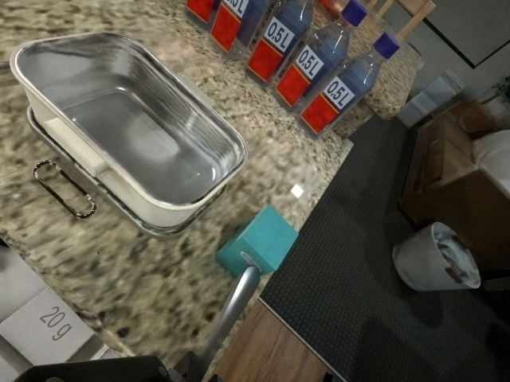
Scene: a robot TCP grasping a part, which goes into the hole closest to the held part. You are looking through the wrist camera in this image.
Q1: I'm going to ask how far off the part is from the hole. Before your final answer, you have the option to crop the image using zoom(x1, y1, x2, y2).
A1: zoom(180, 220, 310, 350)
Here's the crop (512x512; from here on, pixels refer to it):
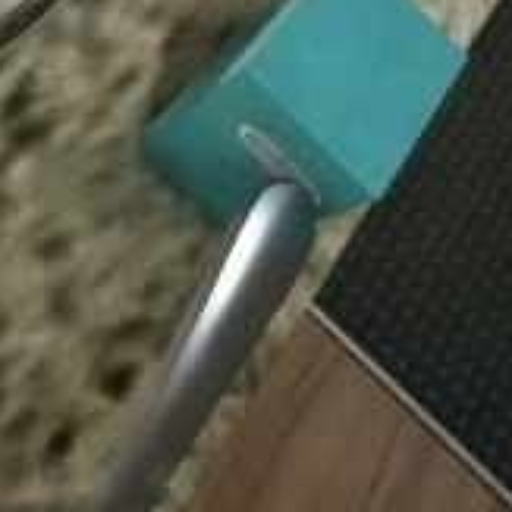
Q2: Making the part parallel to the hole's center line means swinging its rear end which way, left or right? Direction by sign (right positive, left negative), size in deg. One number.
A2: -3
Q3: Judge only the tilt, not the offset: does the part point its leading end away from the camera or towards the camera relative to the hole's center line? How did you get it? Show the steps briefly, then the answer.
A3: If it were straight, the part would be seen about 62° from end-on
It's seen about 49° from end-on
Its rear end leans 62 - 49 = 13° towards the camera, so its leading end points away from the camera
Final answer: Away
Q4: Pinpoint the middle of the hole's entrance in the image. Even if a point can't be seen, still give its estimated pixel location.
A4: [279, 165]
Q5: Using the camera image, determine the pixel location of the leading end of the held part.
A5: [300, 186]
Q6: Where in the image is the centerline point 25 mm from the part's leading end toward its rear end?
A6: [252, 267]
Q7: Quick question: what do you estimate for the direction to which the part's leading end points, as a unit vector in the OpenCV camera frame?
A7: [0.40, -0.41, 0.82]
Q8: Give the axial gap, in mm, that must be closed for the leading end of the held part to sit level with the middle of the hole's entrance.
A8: 1.2 mm
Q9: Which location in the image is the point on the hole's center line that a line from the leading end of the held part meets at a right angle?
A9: [276, 169]
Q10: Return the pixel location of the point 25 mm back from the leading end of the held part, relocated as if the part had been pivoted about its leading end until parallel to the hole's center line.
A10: [237, 275]
